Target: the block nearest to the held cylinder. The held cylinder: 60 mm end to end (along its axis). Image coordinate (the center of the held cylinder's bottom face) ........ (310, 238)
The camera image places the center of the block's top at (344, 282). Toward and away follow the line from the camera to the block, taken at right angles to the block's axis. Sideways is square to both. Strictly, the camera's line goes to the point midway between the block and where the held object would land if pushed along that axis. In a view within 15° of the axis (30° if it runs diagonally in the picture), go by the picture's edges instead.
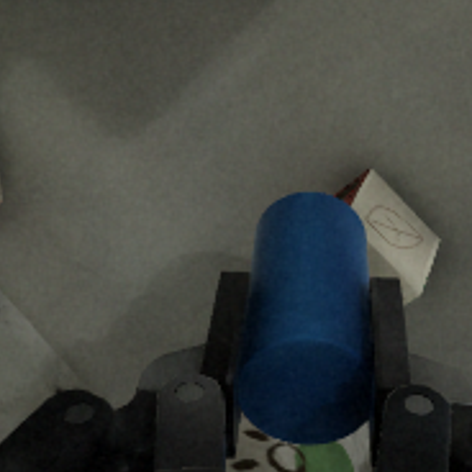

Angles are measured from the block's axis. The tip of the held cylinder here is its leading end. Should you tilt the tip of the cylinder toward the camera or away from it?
toward
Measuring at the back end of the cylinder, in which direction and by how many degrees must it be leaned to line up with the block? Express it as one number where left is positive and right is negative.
+15°
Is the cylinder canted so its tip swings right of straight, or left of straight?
Left
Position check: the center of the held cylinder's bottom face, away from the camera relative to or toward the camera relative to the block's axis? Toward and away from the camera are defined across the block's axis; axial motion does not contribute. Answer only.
Toward
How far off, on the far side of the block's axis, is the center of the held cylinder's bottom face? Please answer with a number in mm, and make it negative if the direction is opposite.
-13
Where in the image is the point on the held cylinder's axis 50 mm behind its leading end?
(306, 363)
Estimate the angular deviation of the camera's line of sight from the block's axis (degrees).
37°
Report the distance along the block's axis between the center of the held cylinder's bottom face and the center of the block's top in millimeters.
7 mm
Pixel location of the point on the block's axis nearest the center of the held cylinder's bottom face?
(337, 296)
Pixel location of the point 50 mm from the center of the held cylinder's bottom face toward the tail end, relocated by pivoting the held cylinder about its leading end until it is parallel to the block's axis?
(243, 356)
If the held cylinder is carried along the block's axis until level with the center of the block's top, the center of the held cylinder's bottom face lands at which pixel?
(317, 225)
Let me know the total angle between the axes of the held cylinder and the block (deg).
16°
